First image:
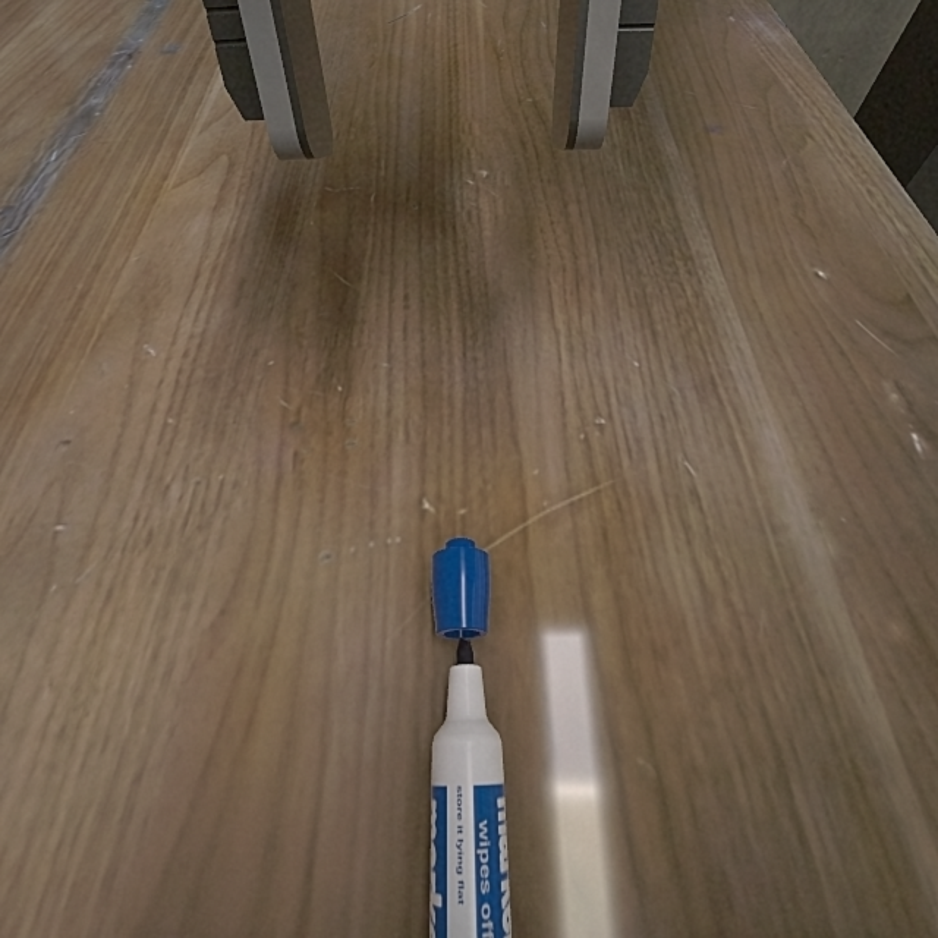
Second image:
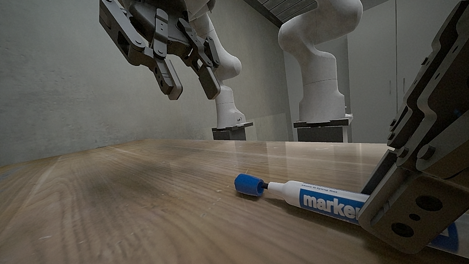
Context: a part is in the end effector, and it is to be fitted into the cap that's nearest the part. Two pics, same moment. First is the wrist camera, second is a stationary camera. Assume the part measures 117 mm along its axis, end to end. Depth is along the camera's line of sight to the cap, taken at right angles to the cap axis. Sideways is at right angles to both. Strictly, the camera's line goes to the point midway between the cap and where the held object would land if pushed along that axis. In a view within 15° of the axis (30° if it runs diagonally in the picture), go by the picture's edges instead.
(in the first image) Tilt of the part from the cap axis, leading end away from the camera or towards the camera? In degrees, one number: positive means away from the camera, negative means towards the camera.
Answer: 0
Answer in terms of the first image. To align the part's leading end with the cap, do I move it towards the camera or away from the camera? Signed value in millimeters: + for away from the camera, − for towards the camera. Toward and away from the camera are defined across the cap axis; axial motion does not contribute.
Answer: 1.8
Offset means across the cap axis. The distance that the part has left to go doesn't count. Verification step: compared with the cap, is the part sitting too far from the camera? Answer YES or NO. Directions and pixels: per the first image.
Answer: NO
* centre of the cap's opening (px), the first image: (461, 634)
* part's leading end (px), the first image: (462, 635)
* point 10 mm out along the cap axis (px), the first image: (462, 670)
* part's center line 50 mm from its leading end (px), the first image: (466, 851)
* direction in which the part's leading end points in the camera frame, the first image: [-0.02, -0.87, 0.50]
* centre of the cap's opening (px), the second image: (260, 187)
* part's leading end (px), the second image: (261, 185)
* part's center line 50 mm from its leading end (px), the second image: (324, 201)
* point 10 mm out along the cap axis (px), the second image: (270, 190)
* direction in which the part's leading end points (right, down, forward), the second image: [-0.75, 0.02, 0.66]
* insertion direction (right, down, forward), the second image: [-0.75, 0.03, 0.66]
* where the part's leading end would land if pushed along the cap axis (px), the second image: (260, 185)
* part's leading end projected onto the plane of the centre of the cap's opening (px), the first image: (462, 632)
